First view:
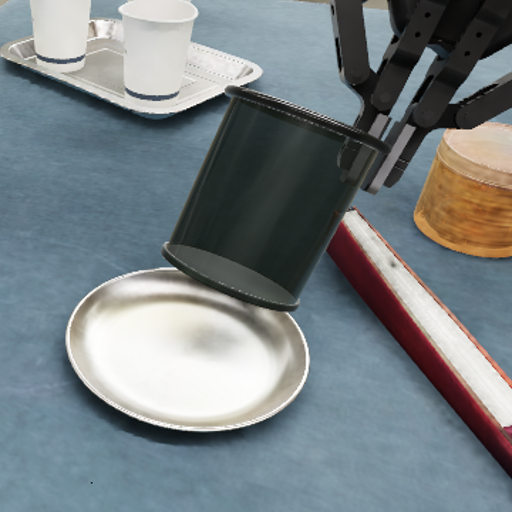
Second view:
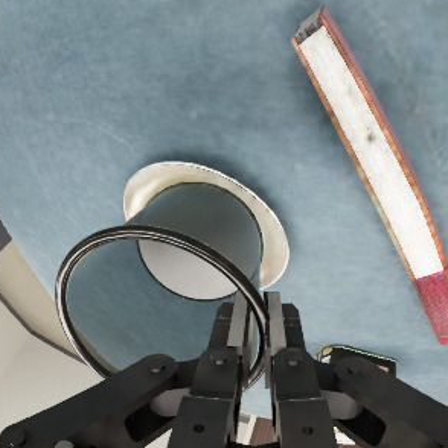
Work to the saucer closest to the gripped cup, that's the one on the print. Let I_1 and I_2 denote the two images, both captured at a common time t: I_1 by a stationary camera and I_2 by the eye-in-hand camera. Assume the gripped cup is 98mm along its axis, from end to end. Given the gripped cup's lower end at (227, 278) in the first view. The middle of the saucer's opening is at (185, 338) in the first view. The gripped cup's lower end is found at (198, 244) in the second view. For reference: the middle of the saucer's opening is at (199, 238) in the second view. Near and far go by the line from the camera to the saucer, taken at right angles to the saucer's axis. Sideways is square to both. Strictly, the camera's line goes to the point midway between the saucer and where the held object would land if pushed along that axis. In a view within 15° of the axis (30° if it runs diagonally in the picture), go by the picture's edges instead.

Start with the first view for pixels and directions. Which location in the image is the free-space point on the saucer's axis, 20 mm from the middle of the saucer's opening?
(189, 311)

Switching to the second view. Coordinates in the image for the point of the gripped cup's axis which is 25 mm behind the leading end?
(189, 260)

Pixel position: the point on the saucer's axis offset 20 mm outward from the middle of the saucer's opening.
(188, 257)

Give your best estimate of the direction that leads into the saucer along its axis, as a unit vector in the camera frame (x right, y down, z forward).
[0.25, -0.51, 0.82]

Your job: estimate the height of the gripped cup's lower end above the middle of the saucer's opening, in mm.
28.6 mm

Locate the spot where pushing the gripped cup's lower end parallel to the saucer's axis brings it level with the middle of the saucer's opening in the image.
(213, 216)

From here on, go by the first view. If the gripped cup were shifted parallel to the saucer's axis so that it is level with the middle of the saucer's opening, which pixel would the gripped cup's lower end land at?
(220, 316)

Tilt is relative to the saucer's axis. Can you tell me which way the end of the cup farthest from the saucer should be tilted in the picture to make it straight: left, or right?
Left

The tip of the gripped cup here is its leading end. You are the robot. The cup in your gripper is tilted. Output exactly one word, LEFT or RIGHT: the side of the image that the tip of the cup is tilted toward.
LEFT

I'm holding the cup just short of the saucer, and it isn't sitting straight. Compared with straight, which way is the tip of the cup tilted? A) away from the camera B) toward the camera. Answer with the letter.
B

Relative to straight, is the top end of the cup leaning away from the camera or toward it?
It leans 23 degrees away from the camera.

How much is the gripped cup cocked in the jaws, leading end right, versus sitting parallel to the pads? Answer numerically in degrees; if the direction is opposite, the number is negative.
1

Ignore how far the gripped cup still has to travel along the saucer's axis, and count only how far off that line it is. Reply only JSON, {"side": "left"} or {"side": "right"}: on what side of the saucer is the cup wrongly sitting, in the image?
{"side": "right"}

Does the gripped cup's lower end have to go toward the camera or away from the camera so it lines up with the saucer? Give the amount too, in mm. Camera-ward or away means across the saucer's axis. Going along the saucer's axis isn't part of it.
Toward, 25.7 mm
